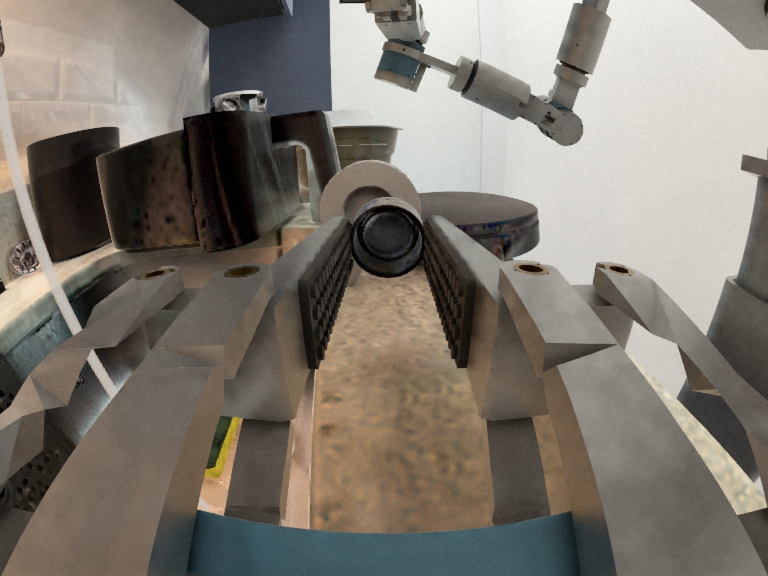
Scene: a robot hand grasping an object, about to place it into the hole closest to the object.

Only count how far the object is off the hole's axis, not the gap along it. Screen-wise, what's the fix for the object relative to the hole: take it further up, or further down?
Take it further down on the screen.

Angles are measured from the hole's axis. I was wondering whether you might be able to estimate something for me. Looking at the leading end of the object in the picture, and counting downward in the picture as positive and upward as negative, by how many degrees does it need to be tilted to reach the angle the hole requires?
+4°

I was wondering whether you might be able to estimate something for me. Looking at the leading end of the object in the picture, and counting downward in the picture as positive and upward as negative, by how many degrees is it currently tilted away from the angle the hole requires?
-4°

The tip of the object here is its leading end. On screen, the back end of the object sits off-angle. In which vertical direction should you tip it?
Up

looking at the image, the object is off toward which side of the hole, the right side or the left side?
the right side
